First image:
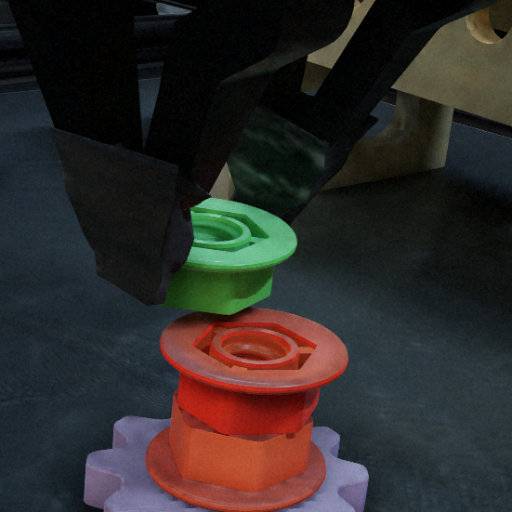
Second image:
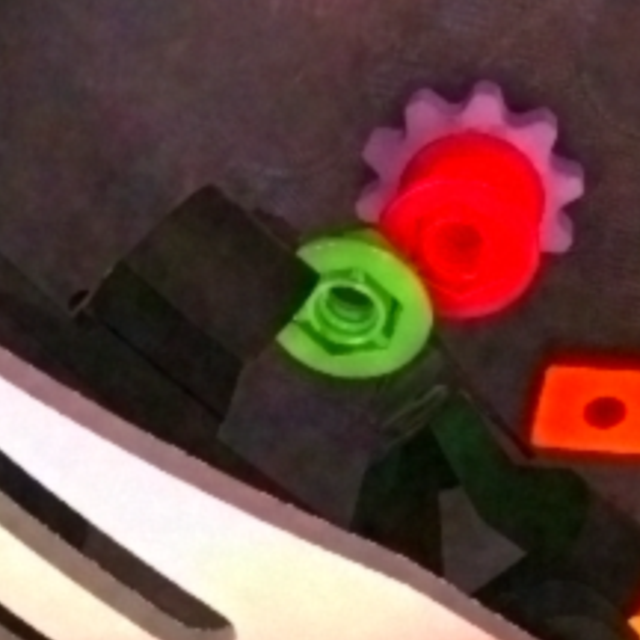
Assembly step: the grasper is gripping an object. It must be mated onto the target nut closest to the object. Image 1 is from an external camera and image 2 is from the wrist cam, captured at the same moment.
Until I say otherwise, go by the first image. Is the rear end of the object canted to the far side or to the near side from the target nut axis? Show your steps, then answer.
Leading end at [203, 285]
10 mm back along its center line: [207, 239]
If it were straight, that would be at [207, 238]
The difference has a component of 0.7 px to the near side
At about 1.74 px/mm, that's 0.7 / 1.74 = 0.4 mm
Its rear end leans asin(0.4 / 10) = 2° that way, so its leading end points to the far side
So: Near side

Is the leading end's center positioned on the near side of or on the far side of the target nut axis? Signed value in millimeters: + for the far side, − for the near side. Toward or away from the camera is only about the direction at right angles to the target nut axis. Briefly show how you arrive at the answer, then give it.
The first image: leading end at [203, 285], target nut at [255, 342]
The second image: leading end at [356, 280], target nut at [455, 252]
Let g be the gap along the axis, d the offset away from the first image's camera, and s the offset to the right in the first image
s ≈ -11.1 mm
In the first image it looks 10.0 mm out along the axis: 0.91 g + 0.42 d + 0.01 s = 10.0
In the second image it looks -19.0 mm across the axis (right is positive): -1.0 d + 0.02 s = -19.0
Solving: g = 2.4 mm, d = 18.8 mm
So: 18.8

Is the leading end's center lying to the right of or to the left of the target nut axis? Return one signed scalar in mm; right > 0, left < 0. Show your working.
Leading end at [203, 285], target nut at [255, 342]
Gap along the axis ≈ 2.5 mm
Pushed straight on, it lands at [201, 297]
Its miss has a component of 58.2 px left
Scale that way ≈ 5.26 px/mm
Offset = 58.2 / 5.26 = 11.1 mm
So: -11.1
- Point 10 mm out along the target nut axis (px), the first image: [261, 292]
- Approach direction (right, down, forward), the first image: [-0.16, 0.92, 0.36]
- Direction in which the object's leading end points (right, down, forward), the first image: [-0.17, 0.90, 0.40]
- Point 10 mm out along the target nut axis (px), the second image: [449, 278]
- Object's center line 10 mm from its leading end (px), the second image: [347, 306]
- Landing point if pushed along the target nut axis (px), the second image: [359, 273]
